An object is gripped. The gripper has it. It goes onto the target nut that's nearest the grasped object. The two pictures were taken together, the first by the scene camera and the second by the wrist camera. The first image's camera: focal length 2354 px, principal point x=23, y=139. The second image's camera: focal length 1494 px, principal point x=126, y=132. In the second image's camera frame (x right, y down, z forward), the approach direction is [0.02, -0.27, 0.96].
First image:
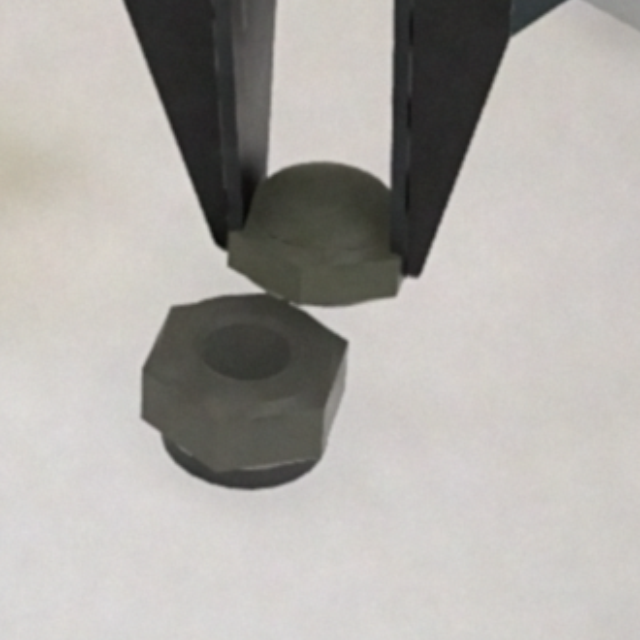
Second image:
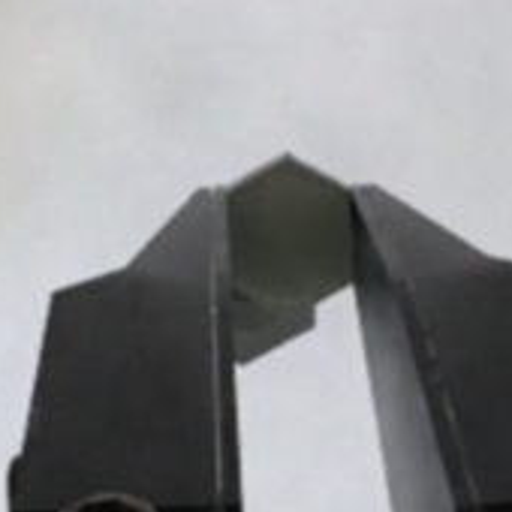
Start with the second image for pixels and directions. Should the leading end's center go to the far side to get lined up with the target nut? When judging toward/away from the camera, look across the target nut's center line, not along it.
yes

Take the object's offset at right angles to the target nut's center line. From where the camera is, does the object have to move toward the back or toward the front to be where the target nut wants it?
back

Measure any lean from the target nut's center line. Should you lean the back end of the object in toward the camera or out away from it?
away

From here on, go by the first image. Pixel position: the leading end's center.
x=321, y=267

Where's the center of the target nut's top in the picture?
x=247, y=345

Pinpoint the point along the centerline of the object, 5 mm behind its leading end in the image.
x=325, y=209

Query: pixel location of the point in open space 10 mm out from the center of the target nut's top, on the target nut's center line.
x=253, y=238

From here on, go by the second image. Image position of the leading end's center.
x=286, y=229

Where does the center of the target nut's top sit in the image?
x=243, y=292

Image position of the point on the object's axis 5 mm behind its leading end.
x=289, y=241

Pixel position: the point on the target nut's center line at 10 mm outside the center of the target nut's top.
x=249, y=333

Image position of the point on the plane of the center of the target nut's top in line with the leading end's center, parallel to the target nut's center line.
x=283, y=219

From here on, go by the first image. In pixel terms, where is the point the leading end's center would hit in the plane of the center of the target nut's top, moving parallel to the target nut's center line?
x=318, y=298

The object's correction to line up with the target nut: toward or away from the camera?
Toward
